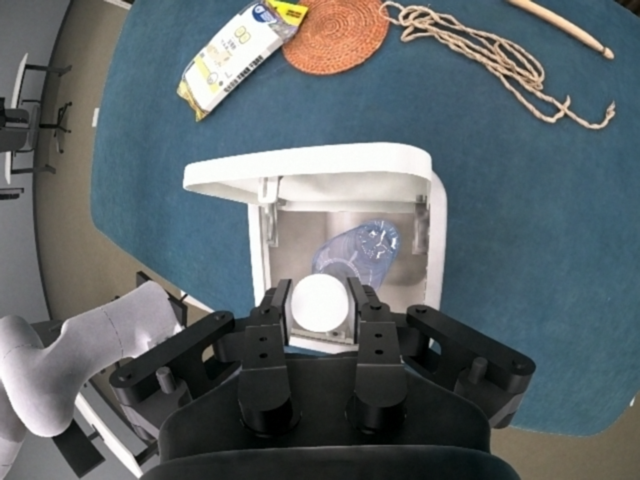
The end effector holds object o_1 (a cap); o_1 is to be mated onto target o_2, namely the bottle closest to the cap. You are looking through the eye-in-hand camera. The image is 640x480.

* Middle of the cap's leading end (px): (319, 299)
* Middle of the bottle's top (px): (338, 279)
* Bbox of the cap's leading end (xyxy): [291, 273, 347, 323]
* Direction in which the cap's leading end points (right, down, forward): [-0.01, -0.21, 0.98]
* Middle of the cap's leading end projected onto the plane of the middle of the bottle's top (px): (338, 280)
